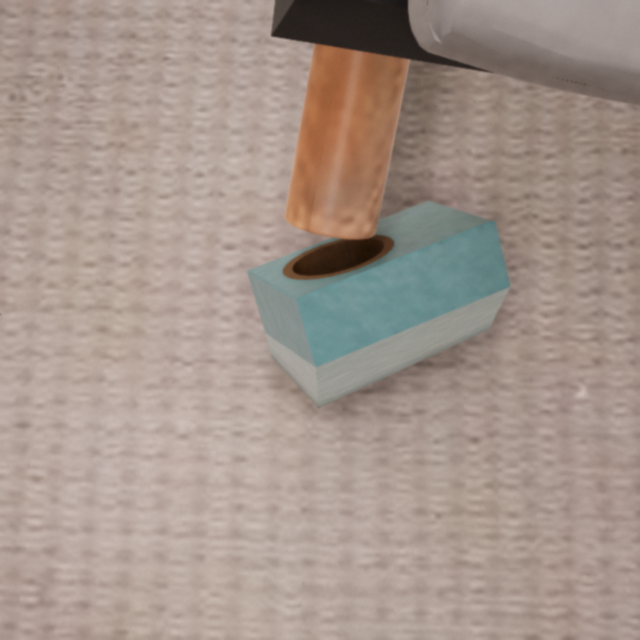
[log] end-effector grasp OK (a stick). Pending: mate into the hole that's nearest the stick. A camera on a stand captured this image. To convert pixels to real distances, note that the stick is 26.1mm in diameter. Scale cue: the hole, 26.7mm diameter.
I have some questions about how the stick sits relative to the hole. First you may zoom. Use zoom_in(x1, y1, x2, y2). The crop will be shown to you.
zoom_in(160, 30, 480, 350)
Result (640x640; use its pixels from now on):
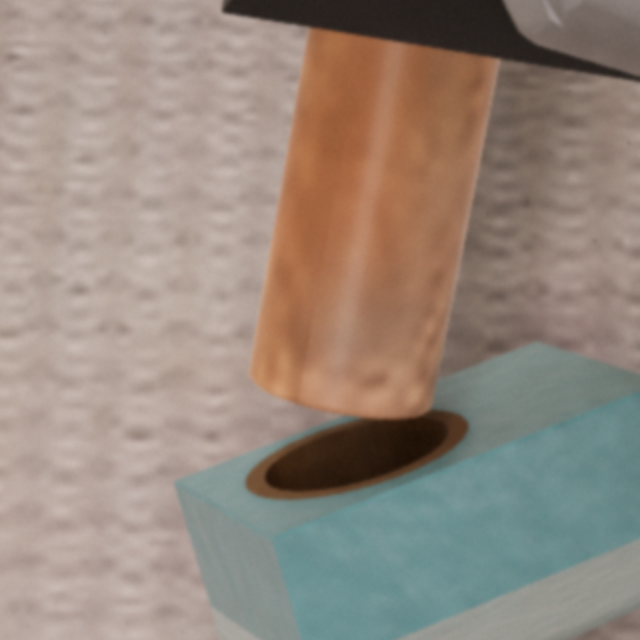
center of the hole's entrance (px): [356, 453]
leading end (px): [339, 393]
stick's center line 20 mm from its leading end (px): [365, 253]
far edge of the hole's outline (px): [349, 427]
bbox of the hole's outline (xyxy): [265, 417, 448, 491]
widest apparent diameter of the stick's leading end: 186 px
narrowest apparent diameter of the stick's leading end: 44 px
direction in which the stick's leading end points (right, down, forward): [-0.17, 0.94, 0.30]
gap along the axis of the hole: 9.1 mm
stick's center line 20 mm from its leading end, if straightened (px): [302, 257]
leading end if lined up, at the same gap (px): [339, 393]
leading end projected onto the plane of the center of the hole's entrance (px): [356, 452]

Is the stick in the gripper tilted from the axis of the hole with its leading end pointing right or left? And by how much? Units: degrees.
25° left

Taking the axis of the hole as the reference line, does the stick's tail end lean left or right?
right

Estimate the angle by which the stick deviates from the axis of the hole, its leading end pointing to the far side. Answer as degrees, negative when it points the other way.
-1
